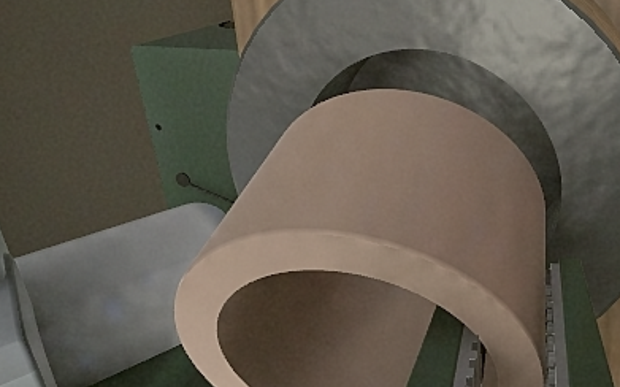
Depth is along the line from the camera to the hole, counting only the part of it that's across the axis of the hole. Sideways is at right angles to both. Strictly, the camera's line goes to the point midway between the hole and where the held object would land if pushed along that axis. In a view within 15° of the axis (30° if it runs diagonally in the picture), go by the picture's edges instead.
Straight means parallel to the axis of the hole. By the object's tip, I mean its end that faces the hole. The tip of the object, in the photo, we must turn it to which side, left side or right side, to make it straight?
right
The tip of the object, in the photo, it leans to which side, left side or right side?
left
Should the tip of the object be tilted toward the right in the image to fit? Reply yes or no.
yes
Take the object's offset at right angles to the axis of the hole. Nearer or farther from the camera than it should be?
farther
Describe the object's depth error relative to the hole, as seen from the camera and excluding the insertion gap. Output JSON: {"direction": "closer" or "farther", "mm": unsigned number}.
{"direction": "farther", "mm": 3.7}
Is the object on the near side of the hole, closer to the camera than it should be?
No
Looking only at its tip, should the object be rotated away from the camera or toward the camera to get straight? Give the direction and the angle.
Away from the camera, 8°
